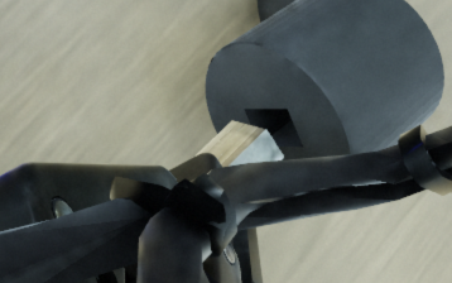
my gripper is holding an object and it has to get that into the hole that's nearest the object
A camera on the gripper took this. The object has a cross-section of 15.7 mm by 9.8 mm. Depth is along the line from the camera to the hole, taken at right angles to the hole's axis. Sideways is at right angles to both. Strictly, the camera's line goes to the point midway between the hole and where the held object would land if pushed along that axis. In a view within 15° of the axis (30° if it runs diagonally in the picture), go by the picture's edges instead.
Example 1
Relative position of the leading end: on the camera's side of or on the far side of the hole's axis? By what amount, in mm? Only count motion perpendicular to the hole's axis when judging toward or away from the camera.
3 mm to the camera's side

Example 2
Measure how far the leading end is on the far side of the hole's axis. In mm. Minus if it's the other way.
-3

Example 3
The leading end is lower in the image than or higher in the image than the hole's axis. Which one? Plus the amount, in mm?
0 mm

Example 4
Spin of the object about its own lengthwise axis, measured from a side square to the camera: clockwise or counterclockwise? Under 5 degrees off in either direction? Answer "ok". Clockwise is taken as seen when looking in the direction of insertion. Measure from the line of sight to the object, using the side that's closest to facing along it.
clockwise

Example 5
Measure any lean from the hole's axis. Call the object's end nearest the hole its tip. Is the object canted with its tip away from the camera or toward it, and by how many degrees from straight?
Tip toward the camera, 13°

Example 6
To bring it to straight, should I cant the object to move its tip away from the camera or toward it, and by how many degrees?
Tip away from the camera, 13°

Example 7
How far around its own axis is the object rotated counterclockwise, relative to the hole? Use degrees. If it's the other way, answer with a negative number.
-3

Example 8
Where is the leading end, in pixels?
(258, 137)

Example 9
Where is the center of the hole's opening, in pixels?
(273, 127)

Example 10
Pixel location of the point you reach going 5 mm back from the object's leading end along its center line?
(246, 149)

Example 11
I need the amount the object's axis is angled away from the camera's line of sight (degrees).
68

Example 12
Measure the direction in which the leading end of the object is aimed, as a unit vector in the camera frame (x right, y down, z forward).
[0.70, -0.62, 0.36]

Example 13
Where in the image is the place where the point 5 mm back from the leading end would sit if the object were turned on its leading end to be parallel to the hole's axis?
(246, 146)

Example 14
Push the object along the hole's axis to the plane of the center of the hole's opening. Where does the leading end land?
(278, 122)
